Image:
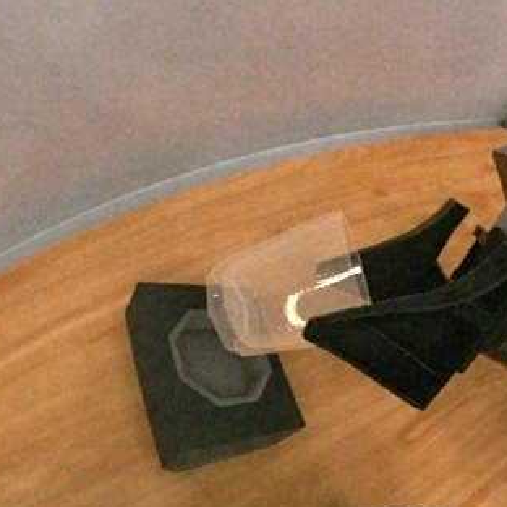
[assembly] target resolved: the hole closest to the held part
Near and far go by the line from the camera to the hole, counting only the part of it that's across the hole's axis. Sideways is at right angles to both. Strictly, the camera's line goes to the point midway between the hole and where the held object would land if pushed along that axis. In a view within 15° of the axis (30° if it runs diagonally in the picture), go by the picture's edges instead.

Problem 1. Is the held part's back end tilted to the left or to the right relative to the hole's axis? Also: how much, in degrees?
31 degrees right
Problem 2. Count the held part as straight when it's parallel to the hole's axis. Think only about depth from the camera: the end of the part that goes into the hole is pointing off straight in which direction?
Toward the camera
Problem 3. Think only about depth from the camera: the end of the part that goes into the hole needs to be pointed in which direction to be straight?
Away from the camera
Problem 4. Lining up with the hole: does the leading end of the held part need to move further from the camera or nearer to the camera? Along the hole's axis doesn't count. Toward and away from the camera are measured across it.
nearer
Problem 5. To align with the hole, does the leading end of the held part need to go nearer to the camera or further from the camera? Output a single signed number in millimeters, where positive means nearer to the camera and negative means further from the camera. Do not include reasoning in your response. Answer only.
13.6
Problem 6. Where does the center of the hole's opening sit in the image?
(222, 354)
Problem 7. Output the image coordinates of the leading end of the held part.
(229, 309)
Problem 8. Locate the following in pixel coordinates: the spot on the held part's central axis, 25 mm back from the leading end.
(263, 299)
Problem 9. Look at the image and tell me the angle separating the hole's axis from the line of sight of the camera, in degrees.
41
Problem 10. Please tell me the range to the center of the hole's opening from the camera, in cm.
27.4 cm
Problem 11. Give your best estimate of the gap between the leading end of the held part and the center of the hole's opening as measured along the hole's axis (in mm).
25.0
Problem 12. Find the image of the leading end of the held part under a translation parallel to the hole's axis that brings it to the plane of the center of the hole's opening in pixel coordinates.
(214, 329)
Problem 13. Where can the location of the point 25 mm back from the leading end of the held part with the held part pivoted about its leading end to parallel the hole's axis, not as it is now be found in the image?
(247, 287)
